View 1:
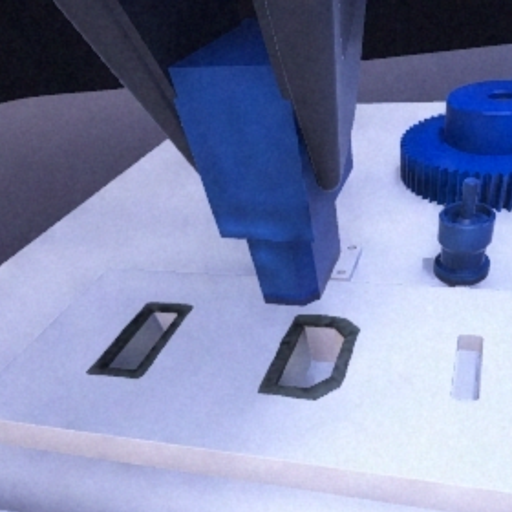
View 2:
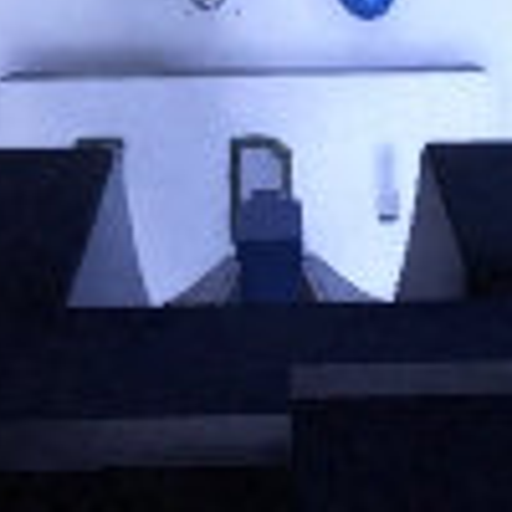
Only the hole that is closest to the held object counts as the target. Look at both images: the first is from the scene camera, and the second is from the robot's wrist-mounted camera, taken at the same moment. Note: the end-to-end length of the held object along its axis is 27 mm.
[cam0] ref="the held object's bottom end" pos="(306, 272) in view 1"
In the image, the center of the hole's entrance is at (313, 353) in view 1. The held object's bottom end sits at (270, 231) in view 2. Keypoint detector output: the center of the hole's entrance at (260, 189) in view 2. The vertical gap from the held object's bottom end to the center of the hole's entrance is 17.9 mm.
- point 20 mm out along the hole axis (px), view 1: (291, 253)
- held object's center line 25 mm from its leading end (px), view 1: (266, 60)
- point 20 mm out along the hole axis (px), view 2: (258, 228)
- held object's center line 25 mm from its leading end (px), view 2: (271, 298)
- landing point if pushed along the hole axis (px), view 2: (271, 196)
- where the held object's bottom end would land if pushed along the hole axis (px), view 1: (324, 360)
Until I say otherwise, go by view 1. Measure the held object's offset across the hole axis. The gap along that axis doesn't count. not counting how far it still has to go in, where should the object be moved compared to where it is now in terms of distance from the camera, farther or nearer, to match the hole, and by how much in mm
farther, 2.5 mm
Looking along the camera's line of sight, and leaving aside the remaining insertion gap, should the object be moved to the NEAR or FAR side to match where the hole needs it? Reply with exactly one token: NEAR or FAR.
FAR
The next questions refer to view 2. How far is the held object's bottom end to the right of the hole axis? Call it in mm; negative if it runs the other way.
+2.6
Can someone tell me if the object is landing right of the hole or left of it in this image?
It's landing right of it.
